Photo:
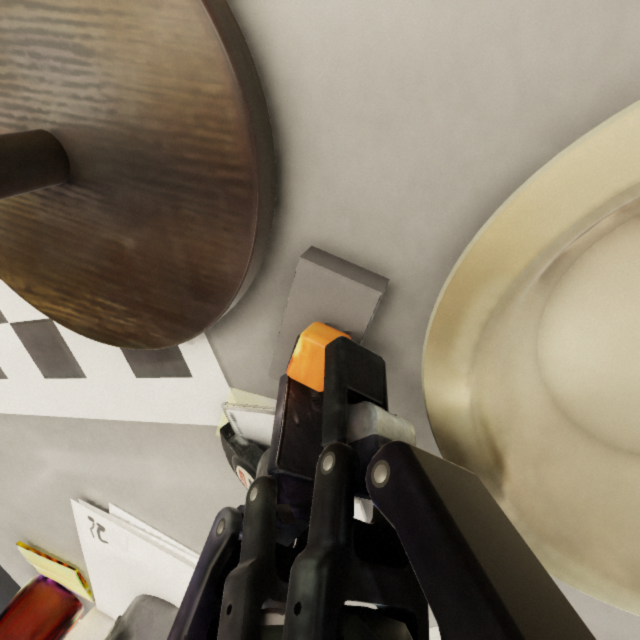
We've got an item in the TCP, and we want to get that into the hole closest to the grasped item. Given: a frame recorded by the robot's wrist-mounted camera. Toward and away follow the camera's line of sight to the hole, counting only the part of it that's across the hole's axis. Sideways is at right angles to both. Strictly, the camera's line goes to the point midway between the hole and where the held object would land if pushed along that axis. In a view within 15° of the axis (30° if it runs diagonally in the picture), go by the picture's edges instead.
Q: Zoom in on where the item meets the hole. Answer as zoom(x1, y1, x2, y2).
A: zoom(250, 270, 390, 410)
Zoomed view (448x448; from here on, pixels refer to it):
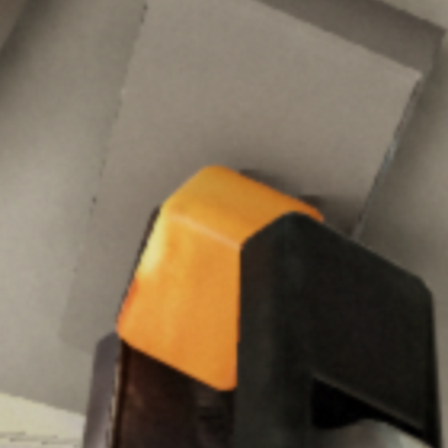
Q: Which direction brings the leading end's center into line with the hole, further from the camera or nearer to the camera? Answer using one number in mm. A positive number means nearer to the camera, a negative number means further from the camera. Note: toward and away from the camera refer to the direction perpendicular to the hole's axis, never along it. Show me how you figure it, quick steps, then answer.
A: Leading end at (242, 252), hole at (198, 292)
Gap along the axis ≈ 2.5 mm
Pushed straight in, it lands at (249, 240)
Its miss has a component of 71.3 px nearer to the camera
Scale that way ≈ 6.36 px/mm
Offset = 71.3 / 6.36 = 11.2 mm
Final answer: -11.2
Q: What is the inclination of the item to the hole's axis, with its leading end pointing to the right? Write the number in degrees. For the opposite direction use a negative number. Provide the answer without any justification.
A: 9
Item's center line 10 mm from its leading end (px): (202, 289)
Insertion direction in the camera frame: [0.36, -0.49, 0.80]
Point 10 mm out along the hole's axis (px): (166, 341)
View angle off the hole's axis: 42°
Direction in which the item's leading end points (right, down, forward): [0.45, -0.35, 0.82]
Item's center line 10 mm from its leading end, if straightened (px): (210, 302)
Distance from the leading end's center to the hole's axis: 11.3 mm
